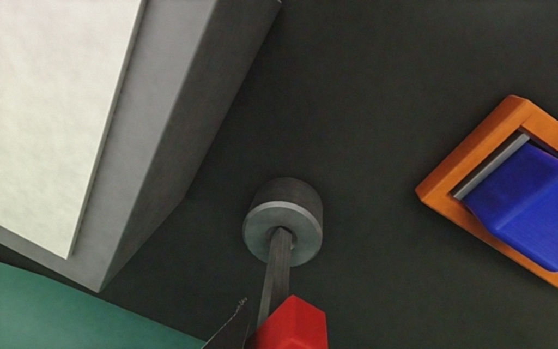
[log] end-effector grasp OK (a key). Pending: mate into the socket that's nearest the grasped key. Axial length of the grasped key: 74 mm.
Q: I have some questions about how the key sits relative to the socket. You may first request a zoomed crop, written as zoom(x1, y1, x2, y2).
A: zoom(230, 190, 330, 290)
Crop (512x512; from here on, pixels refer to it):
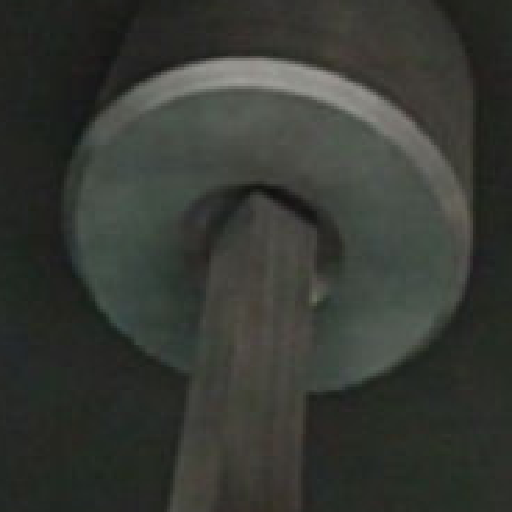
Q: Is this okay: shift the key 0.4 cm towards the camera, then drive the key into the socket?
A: No. That move goes the wrong way. Tilt the key's tail end 3° left and 2° away from the camera, pivoting on its leading end. Move the key 0.4 cm away from the camera. Then slide it straight in.
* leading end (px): [266, 231]
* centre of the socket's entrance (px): [260, 248]
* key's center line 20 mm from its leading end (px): [250, 365]
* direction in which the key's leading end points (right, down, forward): [0.08, -0.40, 0.91]
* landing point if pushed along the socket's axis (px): [269, 217]
